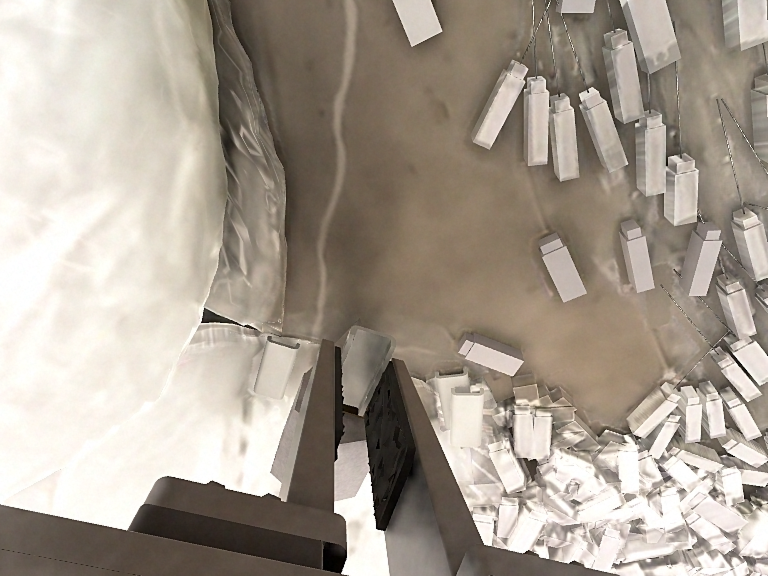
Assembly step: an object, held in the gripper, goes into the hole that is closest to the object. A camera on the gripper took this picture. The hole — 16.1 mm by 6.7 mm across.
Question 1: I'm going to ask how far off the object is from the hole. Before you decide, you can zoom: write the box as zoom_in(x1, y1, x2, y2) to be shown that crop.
zoom_in(250, 320, 390, 460)
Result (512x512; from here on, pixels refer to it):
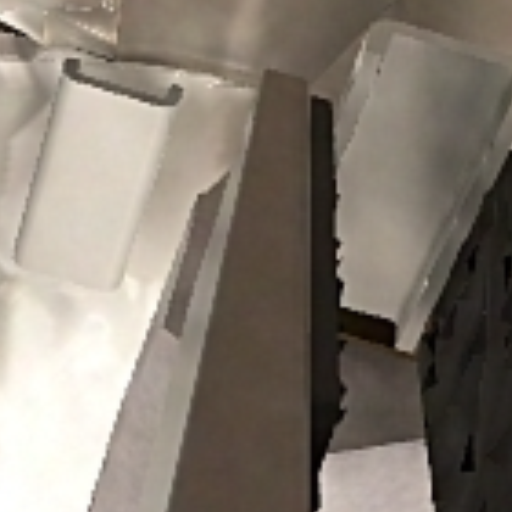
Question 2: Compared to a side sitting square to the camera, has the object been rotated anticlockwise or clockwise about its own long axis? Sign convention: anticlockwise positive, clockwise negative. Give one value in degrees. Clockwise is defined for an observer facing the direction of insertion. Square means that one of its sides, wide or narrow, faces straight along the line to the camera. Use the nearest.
+12
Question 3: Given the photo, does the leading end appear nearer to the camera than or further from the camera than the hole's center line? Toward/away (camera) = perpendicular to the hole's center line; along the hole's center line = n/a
nearer
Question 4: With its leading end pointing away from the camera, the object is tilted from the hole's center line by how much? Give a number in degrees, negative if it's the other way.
+2
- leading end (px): [339, 312]
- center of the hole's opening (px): [344, 306]
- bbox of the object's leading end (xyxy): [260, 278, 414, 351]
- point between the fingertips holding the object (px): [376, 235]
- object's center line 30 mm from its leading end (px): [445, 70]
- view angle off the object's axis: 44°
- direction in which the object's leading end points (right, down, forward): [-0.33, 0.78, 0.53]
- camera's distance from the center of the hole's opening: 18.1 cm
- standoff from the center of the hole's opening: 2.8 mm
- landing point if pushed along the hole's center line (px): [329, 333]
